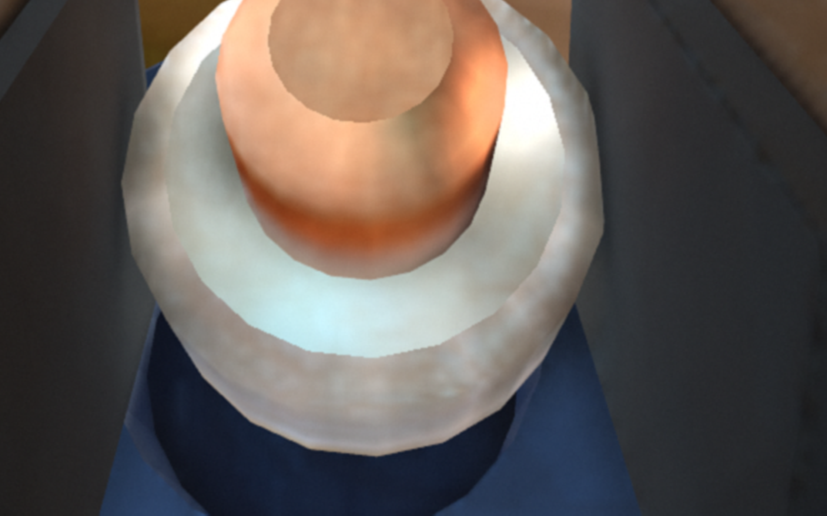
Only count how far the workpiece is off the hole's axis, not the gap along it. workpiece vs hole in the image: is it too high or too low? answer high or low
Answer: high

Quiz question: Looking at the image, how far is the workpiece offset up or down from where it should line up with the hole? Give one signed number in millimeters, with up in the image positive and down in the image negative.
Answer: +2.9 mm

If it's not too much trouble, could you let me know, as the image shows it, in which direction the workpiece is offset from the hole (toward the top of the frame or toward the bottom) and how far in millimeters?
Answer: Toward the top of the frame, 2.9 mm

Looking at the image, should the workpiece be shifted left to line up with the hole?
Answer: Yes

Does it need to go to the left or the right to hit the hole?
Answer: left
